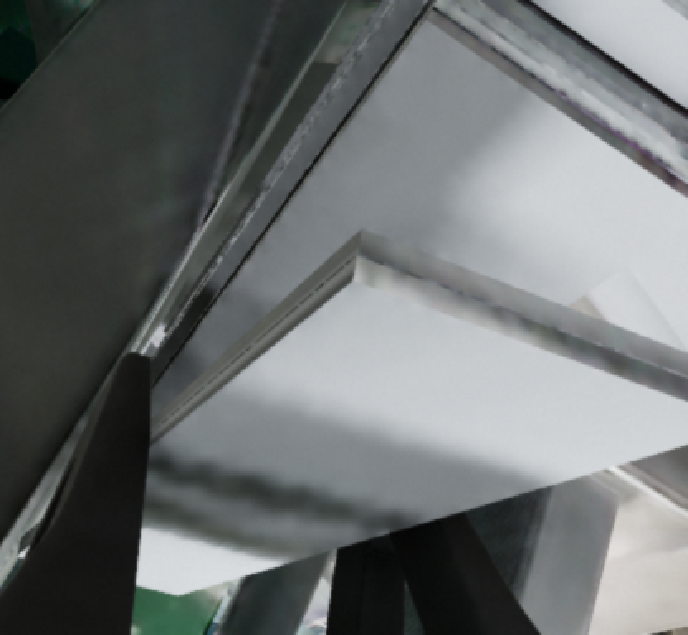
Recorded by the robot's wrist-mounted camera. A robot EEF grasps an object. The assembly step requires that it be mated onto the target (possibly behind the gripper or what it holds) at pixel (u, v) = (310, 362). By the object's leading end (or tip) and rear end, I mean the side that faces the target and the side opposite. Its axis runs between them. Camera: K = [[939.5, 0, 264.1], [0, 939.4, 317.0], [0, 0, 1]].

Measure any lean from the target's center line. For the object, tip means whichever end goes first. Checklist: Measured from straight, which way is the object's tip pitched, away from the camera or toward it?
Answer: The tip is pitched 7° toward the camera.
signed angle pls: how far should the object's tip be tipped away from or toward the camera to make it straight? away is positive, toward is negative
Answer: +7°
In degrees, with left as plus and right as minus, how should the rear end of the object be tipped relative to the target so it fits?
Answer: +16°
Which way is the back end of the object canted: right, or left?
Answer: It's canted right.
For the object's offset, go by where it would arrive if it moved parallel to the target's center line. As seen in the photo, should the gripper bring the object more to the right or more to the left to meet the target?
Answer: It should bring it more to the right.
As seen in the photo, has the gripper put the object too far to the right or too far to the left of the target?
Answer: It has put it too far to the left.
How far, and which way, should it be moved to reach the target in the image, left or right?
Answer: 2.5 mm right
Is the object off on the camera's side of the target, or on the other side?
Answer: the camera's side
